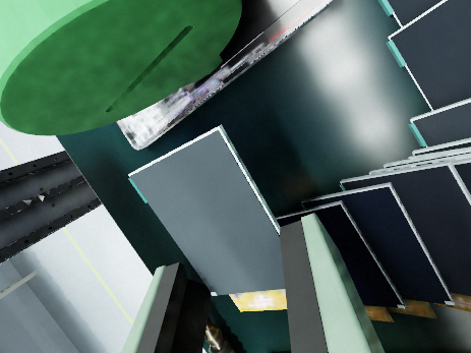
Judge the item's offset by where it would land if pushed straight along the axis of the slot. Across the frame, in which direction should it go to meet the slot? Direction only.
right
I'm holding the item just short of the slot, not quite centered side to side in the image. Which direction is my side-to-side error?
Leftward.
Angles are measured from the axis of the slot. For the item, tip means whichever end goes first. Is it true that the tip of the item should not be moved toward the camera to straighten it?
Yes
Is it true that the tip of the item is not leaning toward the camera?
No
